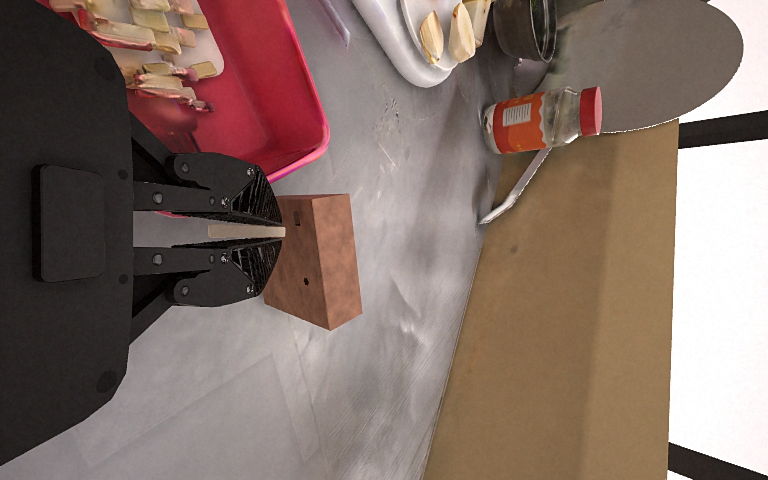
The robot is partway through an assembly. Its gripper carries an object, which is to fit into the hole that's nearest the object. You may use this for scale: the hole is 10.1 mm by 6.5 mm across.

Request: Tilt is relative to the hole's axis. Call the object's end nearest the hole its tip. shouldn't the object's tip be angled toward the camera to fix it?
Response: yes
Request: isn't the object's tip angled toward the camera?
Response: no
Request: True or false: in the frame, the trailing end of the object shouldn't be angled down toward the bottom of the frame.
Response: False
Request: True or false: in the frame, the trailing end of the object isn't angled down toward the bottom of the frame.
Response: True
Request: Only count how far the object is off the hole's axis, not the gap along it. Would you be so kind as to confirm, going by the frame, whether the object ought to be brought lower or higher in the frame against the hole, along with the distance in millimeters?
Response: Higher, 6.9 mm
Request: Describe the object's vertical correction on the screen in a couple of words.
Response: Move it up
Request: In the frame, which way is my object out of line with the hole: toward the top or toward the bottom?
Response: bottom
